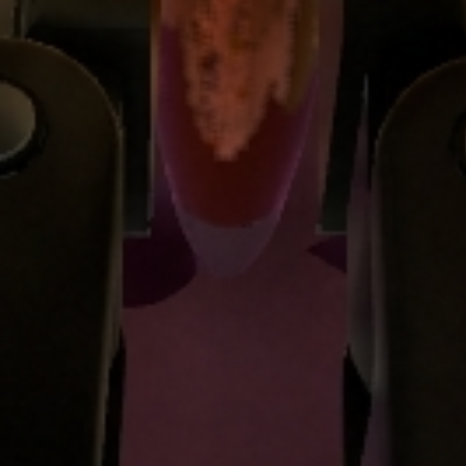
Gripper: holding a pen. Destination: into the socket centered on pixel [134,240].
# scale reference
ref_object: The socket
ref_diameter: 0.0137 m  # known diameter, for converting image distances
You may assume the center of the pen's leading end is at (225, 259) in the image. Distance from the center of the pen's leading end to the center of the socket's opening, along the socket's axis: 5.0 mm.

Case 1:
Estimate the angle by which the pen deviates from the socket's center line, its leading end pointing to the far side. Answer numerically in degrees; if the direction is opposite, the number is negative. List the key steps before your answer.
Leading end at (225, 259)
30 mm back along its center line: (234, 78)
If it were straight, that would be at (191, 75)
The difference has a component of 11.8 px to the near side
At about 10.89 px/mm, that's 11.8 / 10.89 = 1.1 mm
Its rear end leans asin(1.1 / 30) = 2° that way, so its leading end points to the far side
Answer: 2
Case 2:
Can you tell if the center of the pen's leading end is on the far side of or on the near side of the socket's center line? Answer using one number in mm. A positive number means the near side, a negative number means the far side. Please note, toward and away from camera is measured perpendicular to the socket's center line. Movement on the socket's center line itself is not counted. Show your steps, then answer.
Leading end at (225, 259), socket at (134, 240)
Gap along the axis ≈ 5.0 mm
Pushed straight in, it lands at (231, 286)
Its miss has a component of 66.6 px to the near side
Scale that way ≈ 9.83 px/mm
Offset = 66.6 / 9.83 = 6.8 mm
Answer: 6.8
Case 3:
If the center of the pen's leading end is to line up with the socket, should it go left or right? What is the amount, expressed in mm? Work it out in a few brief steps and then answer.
Leading end at (225, 259), socket at (134, 240)
Gap along the axis ≈ 5.0 mm
Pushed straight in, it lands at (231, 286)
Its miss has a component of 84.2 px right
Scale that way ≈ 11.01 px/mm
Offset = 84.2 / 11.01 = 7.6 mm
Answer: 7.6 mm left
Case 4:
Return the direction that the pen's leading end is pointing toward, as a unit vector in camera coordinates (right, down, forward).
[-0.01, 0.62, 0.78]
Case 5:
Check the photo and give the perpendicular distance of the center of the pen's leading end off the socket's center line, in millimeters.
10.2
